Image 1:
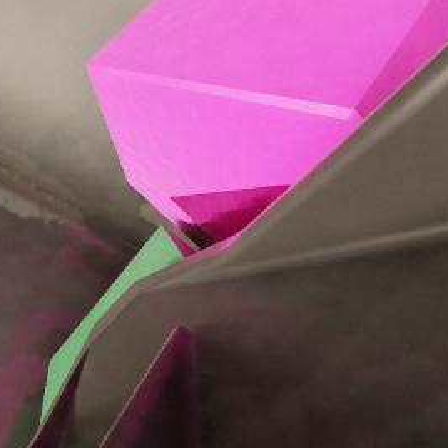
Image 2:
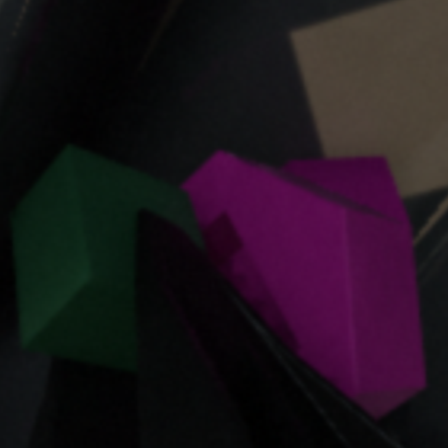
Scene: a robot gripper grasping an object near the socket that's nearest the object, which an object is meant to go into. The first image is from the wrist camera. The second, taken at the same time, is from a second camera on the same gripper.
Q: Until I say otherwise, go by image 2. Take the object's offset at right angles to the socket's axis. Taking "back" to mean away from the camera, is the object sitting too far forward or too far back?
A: too far back
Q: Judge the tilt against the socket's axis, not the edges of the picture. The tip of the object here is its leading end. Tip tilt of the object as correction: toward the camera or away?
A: As correction, the tip should be tilted 13° away from the camera.
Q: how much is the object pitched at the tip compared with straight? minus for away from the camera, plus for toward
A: +13°
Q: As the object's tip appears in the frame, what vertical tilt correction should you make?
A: Tip tilted up
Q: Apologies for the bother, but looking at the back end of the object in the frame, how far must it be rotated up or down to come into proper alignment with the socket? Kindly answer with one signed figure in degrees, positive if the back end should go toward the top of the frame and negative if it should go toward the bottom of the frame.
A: -10°
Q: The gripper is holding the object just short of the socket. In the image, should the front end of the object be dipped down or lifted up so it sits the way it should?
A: up
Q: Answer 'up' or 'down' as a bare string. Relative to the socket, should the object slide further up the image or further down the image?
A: down
